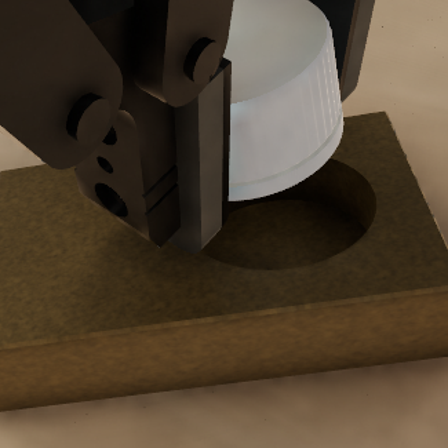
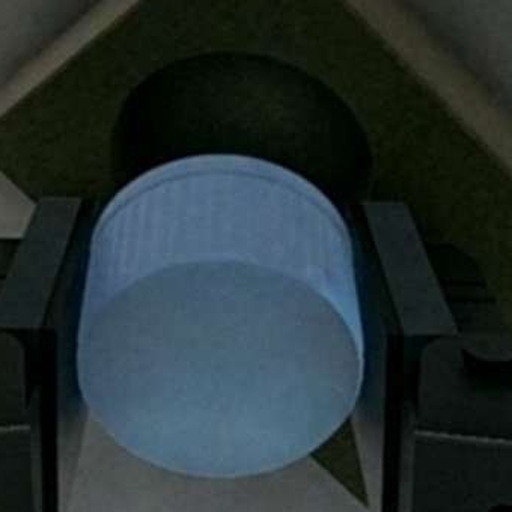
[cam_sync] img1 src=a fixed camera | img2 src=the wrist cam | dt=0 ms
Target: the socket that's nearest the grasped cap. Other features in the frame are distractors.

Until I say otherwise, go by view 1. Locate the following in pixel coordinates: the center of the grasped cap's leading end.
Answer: (247, 136)

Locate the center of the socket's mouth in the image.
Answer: (276, 206)

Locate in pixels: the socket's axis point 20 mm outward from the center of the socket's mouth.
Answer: (268, 102)

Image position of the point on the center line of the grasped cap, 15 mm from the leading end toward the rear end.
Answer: (231, 59)

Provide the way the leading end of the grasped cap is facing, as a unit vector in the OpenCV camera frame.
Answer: [0.27, 0.64, 0.72]

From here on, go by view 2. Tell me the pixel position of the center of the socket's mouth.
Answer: (239, 168)

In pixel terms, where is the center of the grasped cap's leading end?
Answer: (220, 264)

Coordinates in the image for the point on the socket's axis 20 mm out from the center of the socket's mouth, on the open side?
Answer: (213, 272)

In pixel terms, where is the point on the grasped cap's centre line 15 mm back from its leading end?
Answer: (219, 355)

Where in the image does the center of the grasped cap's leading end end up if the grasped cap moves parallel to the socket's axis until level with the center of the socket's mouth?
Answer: (235, 203)

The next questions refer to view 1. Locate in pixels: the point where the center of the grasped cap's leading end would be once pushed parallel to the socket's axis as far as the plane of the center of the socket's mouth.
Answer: (253, 196)

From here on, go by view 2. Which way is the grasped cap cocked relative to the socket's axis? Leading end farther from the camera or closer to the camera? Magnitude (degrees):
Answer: farther, 1.6 degrees

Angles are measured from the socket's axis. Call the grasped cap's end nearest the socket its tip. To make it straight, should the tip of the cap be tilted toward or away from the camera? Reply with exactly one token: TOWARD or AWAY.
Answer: TOWARD

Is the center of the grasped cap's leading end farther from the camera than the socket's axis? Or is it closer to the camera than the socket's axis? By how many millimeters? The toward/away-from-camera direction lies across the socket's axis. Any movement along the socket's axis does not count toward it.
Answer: farther, 5 mm

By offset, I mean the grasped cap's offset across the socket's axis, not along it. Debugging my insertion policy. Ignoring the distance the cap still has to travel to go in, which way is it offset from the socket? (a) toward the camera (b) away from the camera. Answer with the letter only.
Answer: b

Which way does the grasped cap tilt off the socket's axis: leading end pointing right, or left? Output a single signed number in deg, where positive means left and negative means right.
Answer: 8.1

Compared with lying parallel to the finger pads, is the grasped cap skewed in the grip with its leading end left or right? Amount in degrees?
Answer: right, 0.2 degrees
